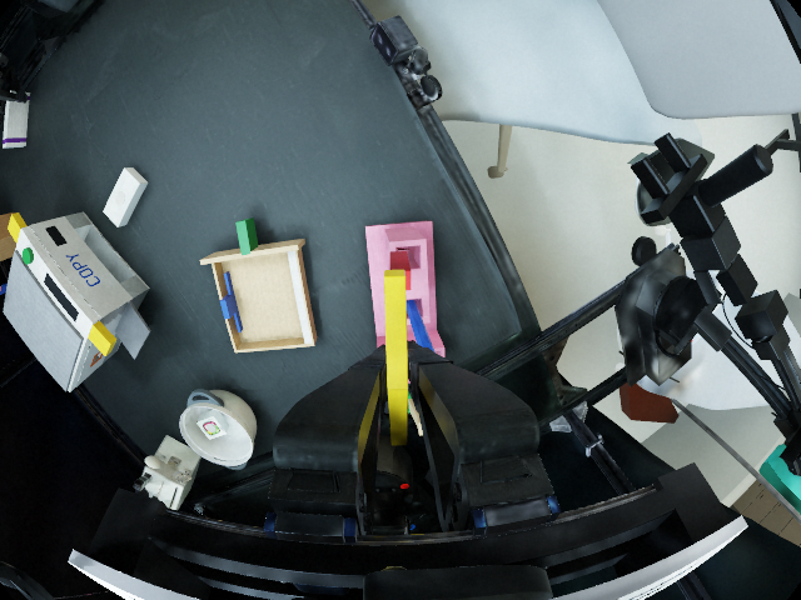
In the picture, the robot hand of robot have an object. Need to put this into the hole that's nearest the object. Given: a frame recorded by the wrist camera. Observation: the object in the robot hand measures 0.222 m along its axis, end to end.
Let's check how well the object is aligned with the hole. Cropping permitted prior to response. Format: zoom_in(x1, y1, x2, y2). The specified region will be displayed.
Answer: zoom_in(330, 180, 460, 310)
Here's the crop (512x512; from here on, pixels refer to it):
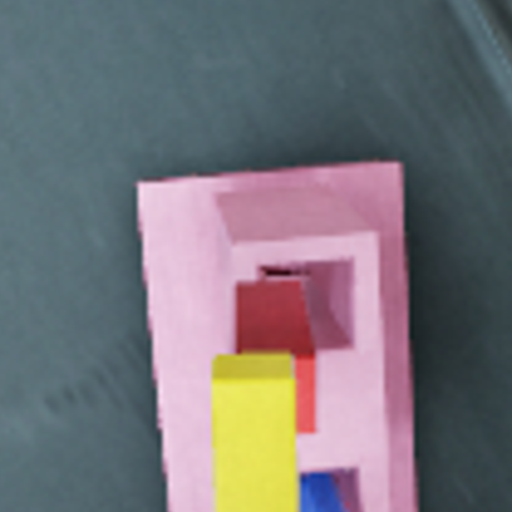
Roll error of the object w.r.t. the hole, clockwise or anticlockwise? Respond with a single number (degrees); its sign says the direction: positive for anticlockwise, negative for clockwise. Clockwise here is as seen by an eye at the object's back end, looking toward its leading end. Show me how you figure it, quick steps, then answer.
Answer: Across its leading end, its midline runs from (234, 314) to (301, 313)
Matched to the hole, that would run from (234, 316) to (301, 311)
So it's rolled about 3° clockwise
Final answer: -3
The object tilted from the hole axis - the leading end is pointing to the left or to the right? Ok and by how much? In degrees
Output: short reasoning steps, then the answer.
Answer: Leading end at (268, 313)
50 mm back along its center line: (274, 380)
If it were straight, that would be at (291, 374)
The difference has a component of 17.0 px to the left
At about 5.31 px/mm, that's 17.0 / 5.31 = 3.2 mm
Its back end leans asin(3.2 / 50) = 4° that way, so its leading end points to the right
Final answer: Right, 4 degrees
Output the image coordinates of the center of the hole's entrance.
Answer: (309, 309)
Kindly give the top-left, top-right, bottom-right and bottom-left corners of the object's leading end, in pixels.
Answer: (233, 282), (301, 280), (301, 345), (235, 346)
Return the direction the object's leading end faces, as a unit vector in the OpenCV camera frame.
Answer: [-0.03, -0.37, 0.93]
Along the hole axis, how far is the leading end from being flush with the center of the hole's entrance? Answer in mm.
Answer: Can't tell exactly from nearly end-on: probably 0 to 26 mm. A side view would help.
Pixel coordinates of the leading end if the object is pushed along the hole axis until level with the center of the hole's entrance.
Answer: (263, 301)
